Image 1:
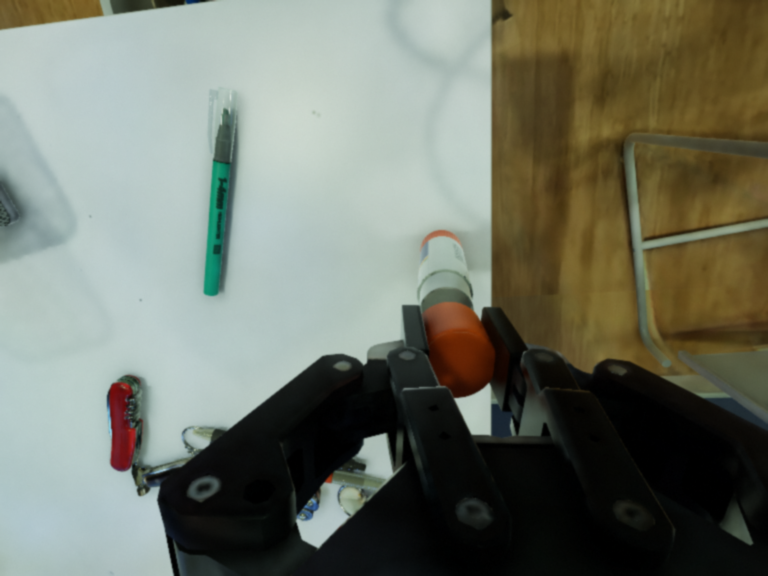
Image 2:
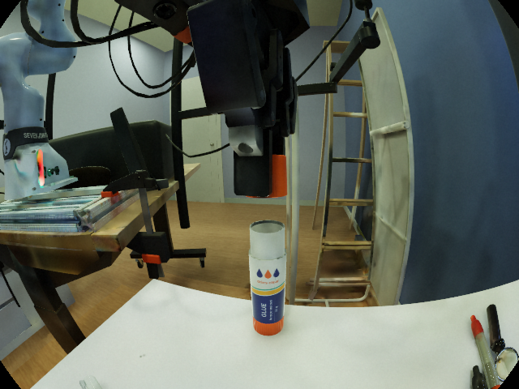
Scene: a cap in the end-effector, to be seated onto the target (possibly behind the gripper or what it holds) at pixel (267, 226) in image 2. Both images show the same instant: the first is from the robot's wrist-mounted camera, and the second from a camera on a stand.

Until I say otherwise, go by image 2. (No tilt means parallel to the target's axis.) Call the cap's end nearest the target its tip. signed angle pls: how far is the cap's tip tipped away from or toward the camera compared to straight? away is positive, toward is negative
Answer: -6°
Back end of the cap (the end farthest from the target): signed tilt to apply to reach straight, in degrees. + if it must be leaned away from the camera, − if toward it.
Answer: -6°
